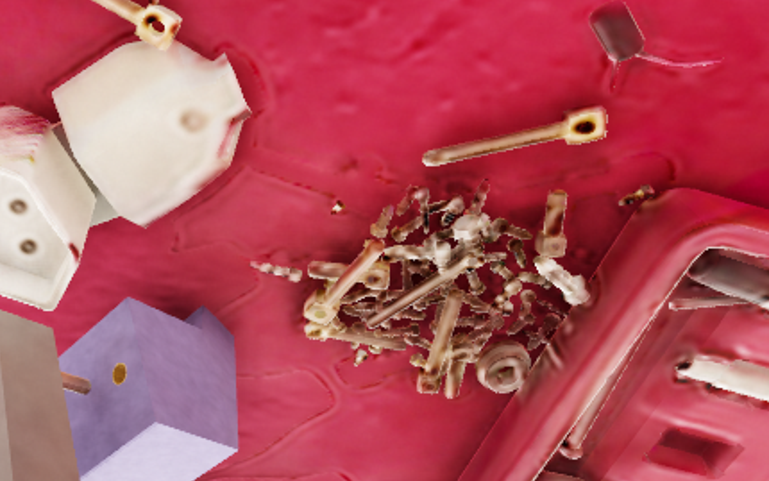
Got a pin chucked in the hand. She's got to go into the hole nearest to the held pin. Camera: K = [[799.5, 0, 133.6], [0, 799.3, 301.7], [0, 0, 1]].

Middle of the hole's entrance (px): (119, 373)
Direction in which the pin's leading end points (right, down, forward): [0.71, 0.26, 0.66]
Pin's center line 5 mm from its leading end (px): (70, 383)
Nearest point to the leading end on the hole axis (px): (112, 370)
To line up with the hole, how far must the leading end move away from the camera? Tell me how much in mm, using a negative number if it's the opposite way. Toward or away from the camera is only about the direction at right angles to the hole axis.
-6.2
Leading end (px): (88, 387)
